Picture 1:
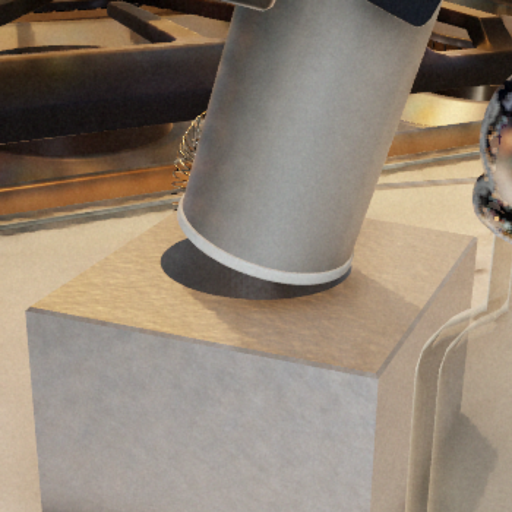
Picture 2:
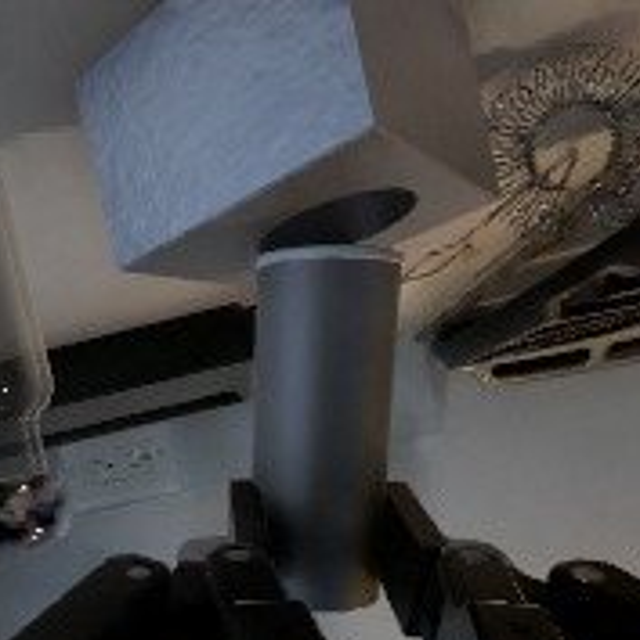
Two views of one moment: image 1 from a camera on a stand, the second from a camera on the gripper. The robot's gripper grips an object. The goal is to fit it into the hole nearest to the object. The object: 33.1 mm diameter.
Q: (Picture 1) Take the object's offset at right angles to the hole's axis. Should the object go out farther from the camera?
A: Yes

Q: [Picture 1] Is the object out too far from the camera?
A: No

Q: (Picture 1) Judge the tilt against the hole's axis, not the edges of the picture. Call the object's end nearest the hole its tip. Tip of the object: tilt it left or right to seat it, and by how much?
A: Right by 14.4°

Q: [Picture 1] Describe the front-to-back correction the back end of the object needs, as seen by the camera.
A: Leaning away from the camera

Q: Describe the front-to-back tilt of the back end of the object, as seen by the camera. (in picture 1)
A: Leaning toward the camera

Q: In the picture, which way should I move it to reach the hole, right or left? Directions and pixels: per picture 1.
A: left

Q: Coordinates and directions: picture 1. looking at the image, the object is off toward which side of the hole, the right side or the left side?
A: the right side

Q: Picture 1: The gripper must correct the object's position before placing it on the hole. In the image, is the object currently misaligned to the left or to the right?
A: To the right
